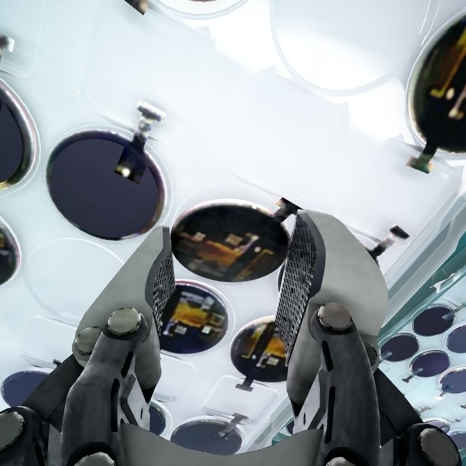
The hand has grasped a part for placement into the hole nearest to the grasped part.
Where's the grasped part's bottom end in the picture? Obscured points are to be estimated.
(230, 242)
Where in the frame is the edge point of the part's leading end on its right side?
(289, 244)
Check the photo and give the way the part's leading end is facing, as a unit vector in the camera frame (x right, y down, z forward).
[0.04, -0.73, 0.68]
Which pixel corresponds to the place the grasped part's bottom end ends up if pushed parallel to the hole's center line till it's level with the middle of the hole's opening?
(230, 230)
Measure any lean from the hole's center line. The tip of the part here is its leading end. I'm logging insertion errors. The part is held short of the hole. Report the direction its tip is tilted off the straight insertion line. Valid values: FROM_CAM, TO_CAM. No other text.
TO_CAM
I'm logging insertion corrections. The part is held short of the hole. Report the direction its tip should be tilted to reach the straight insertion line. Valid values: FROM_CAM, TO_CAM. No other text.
FROM_CAM
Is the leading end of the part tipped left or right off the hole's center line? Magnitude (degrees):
1° right
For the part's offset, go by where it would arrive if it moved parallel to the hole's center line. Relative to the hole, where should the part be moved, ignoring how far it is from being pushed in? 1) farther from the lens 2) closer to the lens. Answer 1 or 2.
1
